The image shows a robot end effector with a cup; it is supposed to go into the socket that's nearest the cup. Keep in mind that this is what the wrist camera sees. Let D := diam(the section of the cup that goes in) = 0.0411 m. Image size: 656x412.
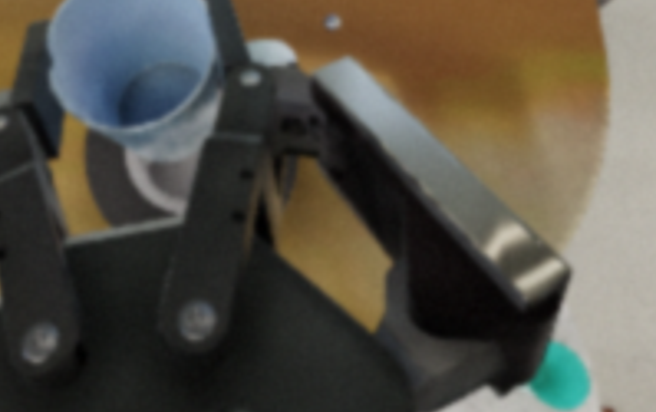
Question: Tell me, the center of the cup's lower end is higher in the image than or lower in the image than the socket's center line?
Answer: higher

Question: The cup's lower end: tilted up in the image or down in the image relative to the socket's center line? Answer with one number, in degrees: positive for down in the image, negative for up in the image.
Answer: +1

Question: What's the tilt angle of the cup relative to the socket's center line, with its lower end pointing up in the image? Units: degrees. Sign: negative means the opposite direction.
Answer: -1

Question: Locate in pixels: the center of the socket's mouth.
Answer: (188, 145)

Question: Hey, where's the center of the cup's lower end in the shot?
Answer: (167, 110)

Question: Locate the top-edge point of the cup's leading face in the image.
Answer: (166, 61)

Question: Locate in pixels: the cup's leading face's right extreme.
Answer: (219, 107)

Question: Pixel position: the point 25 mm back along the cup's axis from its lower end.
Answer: (154, 88)

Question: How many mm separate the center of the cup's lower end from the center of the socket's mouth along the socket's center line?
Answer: Unclear when looking along the axis: probably 16 to 43 mm. A look from the side would help.

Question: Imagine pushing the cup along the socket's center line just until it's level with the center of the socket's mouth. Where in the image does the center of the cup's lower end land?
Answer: (177, 128)

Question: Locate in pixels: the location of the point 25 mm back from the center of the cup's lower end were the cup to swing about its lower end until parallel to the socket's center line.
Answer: (155, 89)

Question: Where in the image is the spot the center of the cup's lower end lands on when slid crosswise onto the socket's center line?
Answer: (179, 128)
